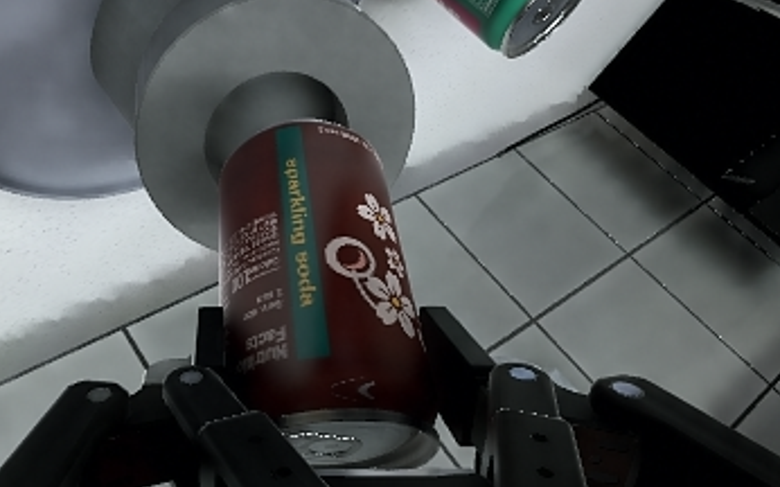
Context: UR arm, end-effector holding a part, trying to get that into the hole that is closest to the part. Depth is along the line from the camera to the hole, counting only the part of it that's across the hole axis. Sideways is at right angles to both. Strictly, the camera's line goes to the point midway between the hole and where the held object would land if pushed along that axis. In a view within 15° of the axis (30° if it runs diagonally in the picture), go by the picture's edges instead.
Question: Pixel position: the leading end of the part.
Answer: (297, 168)

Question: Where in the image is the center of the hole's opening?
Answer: (277, 144)

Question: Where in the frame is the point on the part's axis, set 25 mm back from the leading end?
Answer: (303, 221)

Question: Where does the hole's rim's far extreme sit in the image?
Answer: (301, 201)

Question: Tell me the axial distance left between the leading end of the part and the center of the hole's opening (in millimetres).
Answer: 30.0

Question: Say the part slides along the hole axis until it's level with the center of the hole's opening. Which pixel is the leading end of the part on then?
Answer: (282, 133)

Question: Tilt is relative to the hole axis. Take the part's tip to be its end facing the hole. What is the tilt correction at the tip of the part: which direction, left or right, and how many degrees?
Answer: Left, 12.0°

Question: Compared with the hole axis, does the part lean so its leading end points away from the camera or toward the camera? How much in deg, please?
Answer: 13.4° toward

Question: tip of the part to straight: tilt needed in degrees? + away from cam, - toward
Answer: +13.4°

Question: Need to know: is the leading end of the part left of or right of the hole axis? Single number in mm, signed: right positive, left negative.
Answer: 3.7

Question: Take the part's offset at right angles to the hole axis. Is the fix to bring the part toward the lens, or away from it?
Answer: Away from the lens, 3.5 mm.

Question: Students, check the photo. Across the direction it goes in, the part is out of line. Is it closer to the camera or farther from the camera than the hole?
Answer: Closer
